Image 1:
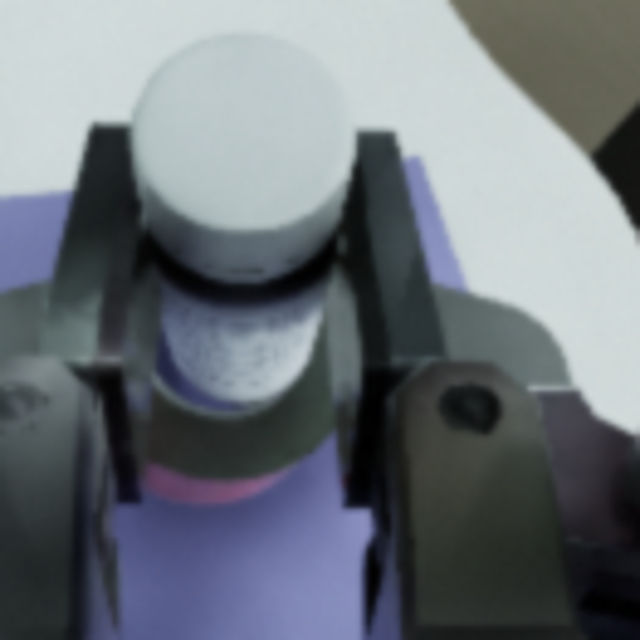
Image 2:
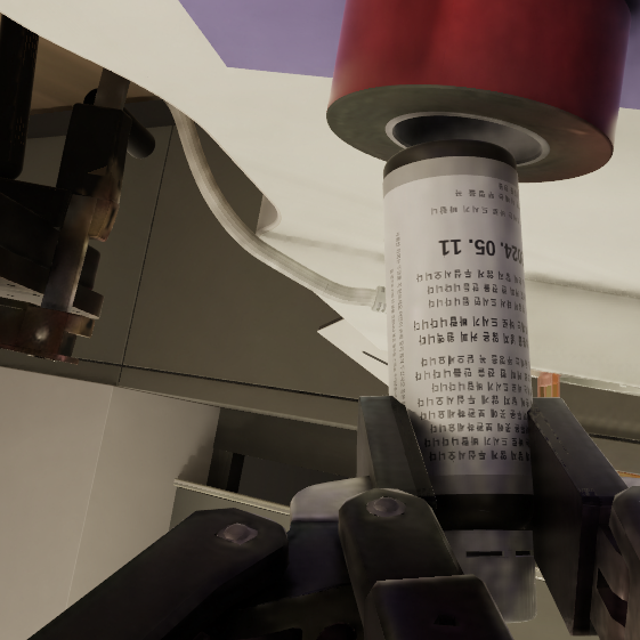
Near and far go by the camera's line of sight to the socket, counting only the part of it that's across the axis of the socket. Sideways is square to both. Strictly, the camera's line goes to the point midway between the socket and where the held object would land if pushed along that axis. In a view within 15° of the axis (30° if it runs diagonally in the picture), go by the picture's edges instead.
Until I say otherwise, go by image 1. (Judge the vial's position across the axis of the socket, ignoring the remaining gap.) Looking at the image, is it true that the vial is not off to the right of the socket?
No
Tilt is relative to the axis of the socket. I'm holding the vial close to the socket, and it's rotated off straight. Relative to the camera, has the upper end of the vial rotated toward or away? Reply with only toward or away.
toward
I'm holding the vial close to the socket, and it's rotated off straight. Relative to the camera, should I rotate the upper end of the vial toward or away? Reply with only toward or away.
away
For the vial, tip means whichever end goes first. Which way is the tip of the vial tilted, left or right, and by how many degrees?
Right, 7 degrees
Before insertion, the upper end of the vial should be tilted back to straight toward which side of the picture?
Right
